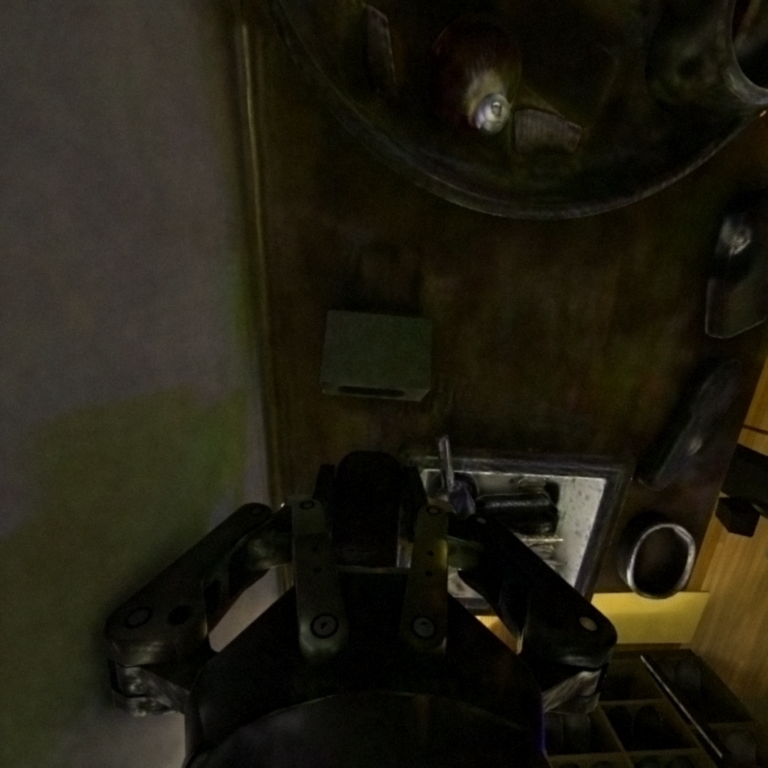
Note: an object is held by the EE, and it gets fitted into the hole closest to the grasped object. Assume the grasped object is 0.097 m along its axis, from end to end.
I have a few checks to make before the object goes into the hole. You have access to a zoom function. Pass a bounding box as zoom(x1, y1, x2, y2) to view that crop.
zoom(220, 340, 490, 610)
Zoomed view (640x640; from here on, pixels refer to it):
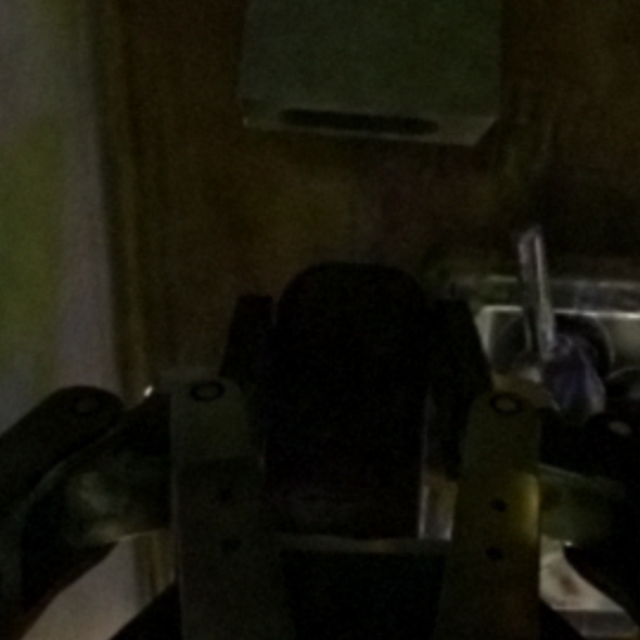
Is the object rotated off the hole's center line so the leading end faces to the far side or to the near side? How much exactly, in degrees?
12° to the near side
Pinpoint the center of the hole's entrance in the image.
[358, 122]
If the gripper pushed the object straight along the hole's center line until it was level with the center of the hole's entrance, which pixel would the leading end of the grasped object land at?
[366, 130]
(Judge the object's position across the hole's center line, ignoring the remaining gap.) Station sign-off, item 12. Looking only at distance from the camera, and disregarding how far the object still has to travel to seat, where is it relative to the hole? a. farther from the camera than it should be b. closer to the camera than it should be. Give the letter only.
a
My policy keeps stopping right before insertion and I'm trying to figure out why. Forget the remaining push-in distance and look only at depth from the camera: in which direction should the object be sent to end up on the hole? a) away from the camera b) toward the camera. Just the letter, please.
b
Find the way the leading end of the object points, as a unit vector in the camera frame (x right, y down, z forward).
[0.07, -0.99, 0.09]
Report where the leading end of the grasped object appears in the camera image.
[358, 261]
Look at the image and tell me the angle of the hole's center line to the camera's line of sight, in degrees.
75
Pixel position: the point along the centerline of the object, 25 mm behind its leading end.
[350, 372]
